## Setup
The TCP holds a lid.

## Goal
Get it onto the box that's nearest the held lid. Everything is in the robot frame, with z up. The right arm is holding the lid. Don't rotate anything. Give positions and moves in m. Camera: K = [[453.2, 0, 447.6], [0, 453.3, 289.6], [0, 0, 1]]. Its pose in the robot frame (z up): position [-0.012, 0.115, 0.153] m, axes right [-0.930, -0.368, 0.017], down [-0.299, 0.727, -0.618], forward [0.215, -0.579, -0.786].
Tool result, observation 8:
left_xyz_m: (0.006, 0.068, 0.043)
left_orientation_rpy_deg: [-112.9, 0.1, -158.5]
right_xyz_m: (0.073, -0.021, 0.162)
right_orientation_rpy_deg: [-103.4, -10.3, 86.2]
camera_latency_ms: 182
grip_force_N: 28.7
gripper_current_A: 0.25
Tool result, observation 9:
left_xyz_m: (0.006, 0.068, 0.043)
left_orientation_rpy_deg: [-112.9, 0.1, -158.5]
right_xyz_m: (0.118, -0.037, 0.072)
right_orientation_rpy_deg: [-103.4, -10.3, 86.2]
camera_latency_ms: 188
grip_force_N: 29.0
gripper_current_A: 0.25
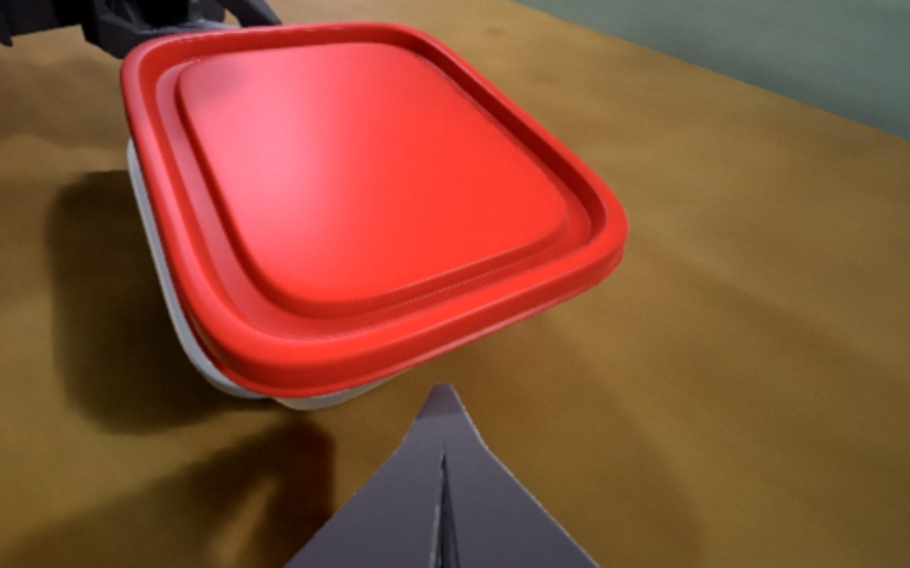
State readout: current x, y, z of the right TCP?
(0.118, -0.037, 0.072)
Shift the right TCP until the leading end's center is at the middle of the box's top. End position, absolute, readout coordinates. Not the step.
(0.138, -0.039, 0.055)
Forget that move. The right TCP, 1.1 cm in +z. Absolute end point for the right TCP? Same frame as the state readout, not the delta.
(0.118, -0.037, 0.083)
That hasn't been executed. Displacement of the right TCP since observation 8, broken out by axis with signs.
(0.045, -0.016, -0.090)
